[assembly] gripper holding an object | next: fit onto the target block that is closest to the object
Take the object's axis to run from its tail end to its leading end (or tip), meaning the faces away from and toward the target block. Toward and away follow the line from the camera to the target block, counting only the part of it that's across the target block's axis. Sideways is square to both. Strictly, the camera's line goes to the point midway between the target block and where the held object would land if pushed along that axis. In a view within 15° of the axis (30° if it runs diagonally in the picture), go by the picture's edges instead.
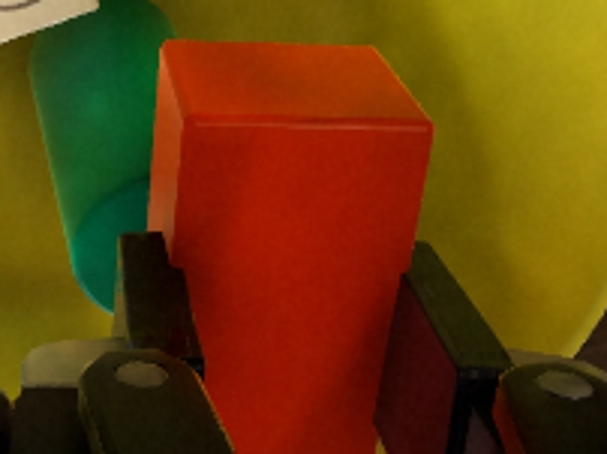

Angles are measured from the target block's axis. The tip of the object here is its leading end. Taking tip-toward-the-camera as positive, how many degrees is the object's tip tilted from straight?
-12 degrees
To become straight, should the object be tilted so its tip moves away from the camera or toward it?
It should be tilted so its tip moves toward the camera.
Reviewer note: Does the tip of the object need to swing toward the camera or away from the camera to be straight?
The tip needs to swing 12° toward the camera.
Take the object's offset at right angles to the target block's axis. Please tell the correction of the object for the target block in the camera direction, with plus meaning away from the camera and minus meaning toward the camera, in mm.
+3.0 mm
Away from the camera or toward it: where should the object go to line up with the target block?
Away from it
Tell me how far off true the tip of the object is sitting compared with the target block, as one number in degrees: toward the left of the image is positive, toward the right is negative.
-2°
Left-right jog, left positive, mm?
11.4 mm
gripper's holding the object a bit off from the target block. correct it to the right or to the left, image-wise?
to the left
